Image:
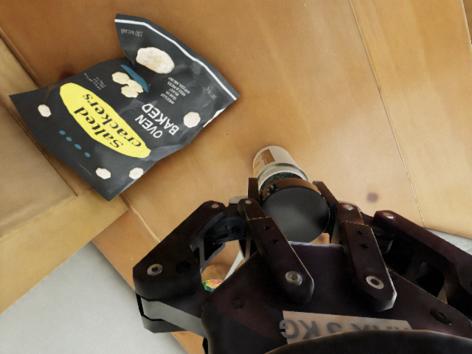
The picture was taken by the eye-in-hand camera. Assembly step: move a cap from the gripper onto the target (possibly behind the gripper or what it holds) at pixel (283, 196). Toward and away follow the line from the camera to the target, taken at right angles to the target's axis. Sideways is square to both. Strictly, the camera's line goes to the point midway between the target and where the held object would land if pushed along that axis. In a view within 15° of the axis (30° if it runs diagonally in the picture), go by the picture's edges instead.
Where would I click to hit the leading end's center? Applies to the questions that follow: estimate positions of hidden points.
[289, 208]

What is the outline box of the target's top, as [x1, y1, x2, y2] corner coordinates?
[257, 170, 311, 219]

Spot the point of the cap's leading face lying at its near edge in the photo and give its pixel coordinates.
[278, 179]

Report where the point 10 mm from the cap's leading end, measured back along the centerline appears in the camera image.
[292, 216]

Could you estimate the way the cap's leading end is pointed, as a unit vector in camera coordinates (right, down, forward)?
[0.04, -0.39, 0.92]

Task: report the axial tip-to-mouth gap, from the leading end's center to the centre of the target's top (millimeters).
19 mm

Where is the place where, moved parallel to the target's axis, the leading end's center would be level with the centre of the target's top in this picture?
[284, 196]

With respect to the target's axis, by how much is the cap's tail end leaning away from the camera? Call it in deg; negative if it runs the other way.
+4

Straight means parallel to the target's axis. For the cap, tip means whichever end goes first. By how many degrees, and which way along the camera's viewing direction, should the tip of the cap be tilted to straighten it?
4° away from the camera

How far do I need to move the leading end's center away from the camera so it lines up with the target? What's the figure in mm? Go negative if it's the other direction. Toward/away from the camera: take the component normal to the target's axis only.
-1
